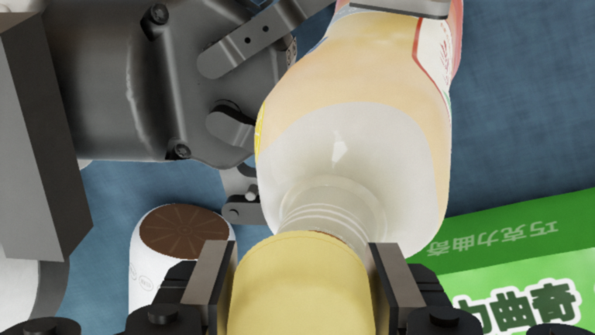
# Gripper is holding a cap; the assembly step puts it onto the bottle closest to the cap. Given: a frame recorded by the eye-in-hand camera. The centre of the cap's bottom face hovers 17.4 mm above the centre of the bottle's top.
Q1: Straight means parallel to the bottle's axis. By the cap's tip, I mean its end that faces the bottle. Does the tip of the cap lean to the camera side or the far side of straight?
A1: It leans to the far side, by 8.0°.

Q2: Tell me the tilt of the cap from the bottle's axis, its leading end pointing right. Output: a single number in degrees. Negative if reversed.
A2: -11.4

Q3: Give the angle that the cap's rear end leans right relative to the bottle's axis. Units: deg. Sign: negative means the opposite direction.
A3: +11.4

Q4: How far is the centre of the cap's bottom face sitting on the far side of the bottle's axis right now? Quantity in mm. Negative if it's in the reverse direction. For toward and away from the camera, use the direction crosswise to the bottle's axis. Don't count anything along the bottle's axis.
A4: -7.2

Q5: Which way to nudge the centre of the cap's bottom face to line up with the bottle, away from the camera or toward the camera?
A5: Away
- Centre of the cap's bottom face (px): (300, 288)
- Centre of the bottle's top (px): (316, 268)
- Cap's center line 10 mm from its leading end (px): (300, 316)
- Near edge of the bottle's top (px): (330, 228)
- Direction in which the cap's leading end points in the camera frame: [0.00, -0.42, 0.91]
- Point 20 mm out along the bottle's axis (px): (298, 321)
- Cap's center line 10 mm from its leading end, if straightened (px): (290, 318)
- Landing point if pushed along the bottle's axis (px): (316, 244)
